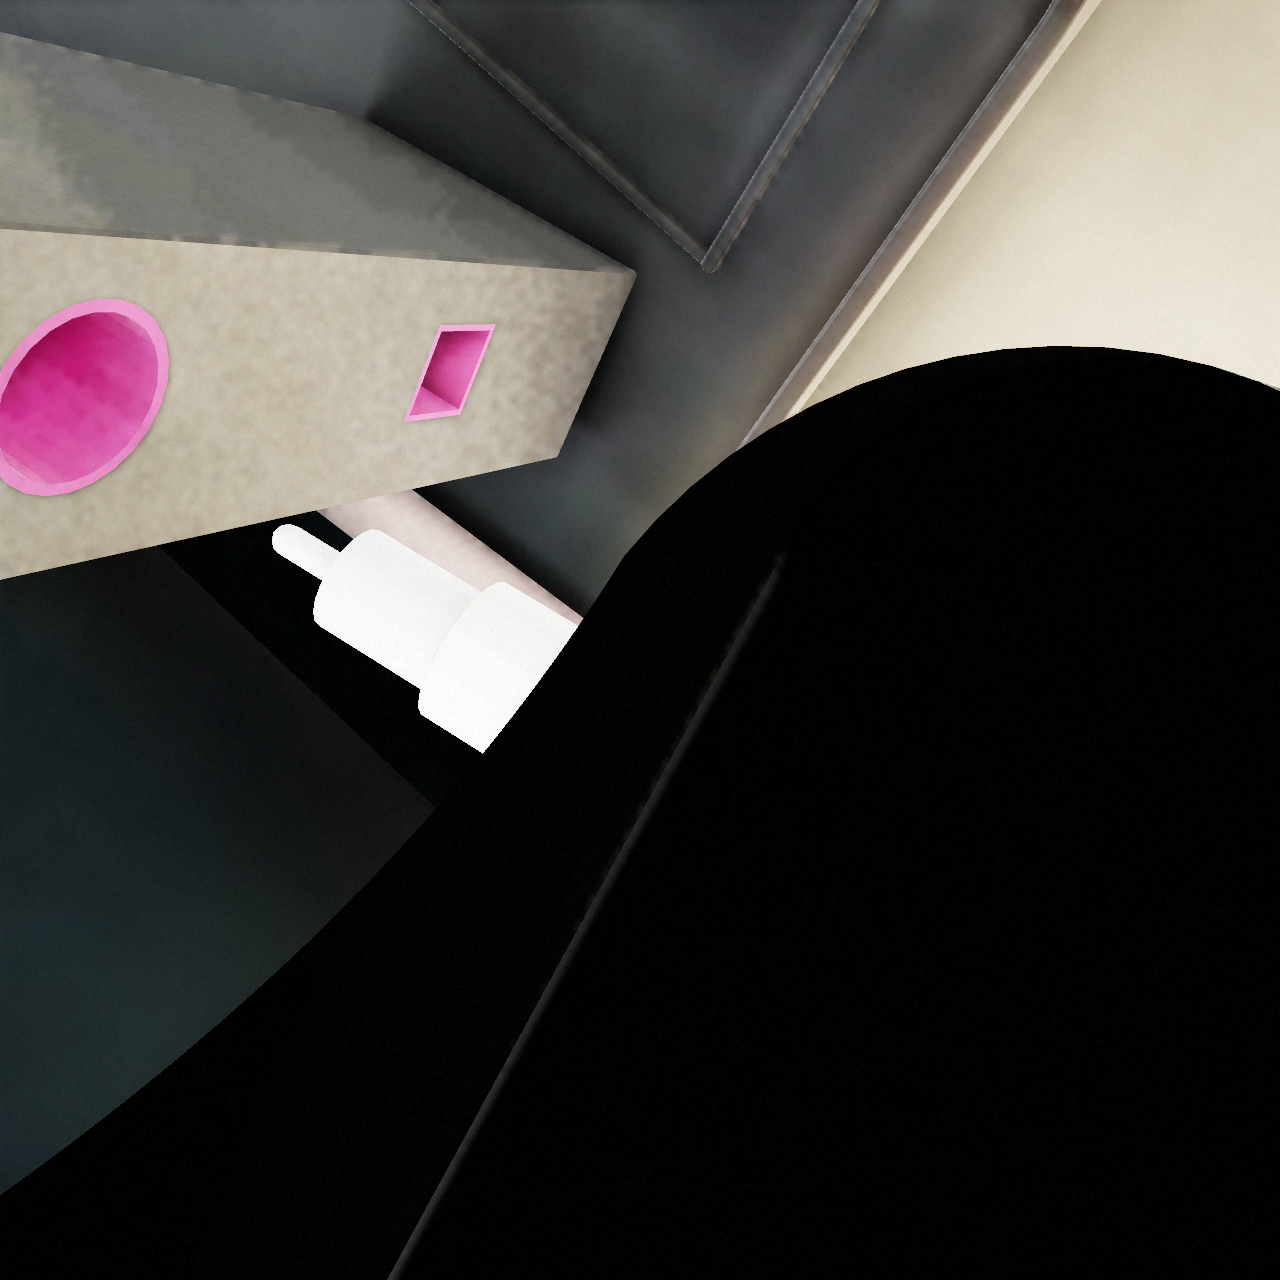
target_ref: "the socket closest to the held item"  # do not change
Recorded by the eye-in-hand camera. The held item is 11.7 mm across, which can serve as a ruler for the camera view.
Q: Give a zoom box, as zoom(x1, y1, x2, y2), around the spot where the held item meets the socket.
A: zoom(0, 150, 720, 870)
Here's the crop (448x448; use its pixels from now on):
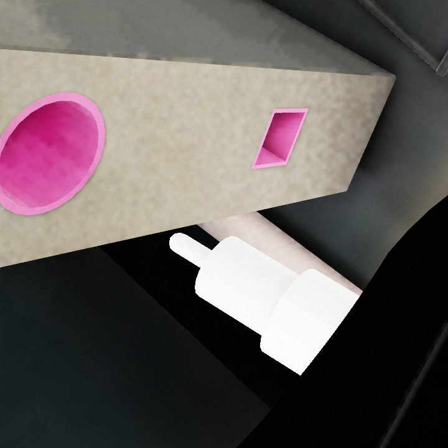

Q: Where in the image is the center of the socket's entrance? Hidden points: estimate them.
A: [51, 155]

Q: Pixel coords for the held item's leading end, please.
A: [171, 238]

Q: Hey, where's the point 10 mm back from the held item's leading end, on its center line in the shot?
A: [236, 277]

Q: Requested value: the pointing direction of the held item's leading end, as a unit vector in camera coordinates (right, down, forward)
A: [-0.85, -0.51, 0.16]

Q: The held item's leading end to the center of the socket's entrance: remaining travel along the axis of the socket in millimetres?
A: 17.7 mm

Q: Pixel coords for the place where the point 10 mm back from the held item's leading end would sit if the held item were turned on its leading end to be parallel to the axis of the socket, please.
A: [232, 279]

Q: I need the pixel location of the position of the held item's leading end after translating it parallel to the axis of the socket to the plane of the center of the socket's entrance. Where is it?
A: [70, 169]

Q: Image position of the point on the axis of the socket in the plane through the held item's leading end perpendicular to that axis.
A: [155, 227]

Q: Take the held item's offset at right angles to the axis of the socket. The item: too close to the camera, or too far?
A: Too far

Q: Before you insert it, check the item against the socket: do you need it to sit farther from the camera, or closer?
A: Closer

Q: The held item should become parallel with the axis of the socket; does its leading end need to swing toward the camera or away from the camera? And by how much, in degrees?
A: 4° away

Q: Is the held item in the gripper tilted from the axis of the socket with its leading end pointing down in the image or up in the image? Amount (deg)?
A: 3° down

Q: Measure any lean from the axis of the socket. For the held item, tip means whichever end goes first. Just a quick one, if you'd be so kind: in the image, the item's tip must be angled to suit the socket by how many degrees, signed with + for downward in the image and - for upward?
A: -3°
